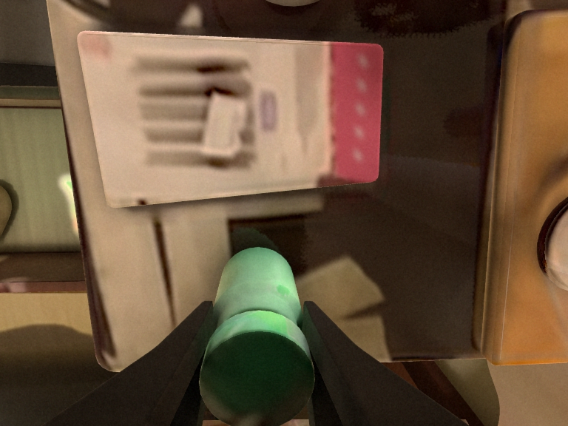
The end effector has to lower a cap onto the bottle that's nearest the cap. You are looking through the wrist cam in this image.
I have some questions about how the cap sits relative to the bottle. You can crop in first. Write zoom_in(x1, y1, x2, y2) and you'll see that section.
zoom_in(190, 270, 340, 420)
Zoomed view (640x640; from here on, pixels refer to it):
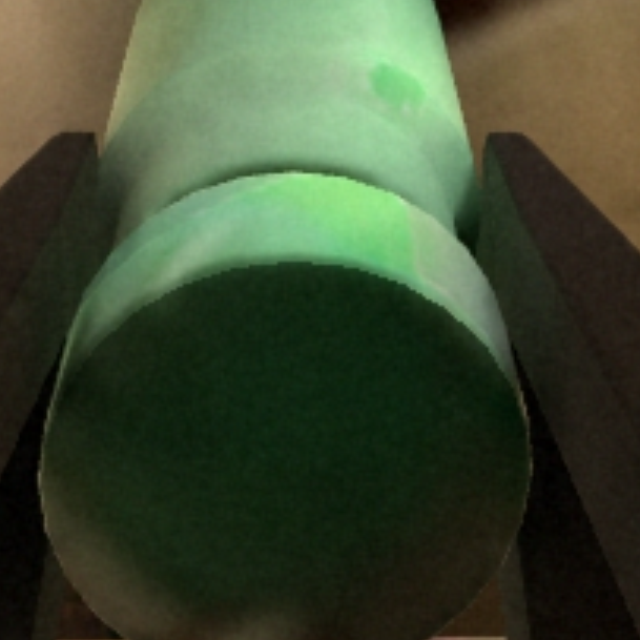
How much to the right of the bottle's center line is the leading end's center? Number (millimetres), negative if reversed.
0.2
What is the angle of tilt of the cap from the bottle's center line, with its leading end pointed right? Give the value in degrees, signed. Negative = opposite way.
0
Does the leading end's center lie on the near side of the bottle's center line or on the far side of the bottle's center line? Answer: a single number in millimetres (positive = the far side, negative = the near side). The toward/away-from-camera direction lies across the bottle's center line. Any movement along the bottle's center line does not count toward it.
2.1
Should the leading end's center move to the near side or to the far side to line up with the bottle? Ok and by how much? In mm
2.1 mm to the near side
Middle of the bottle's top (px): [286, 325]
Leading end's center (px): [288, 370]
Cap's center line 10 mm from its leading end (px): [288, 473]
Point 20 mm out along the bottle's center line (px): [286, 543]
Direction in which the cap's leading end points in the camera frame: [-0.07, -0.22, 0.97]
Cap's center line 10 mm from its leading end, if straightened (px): [288, 473]
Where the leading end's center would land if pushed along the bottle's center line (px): [288, 353]
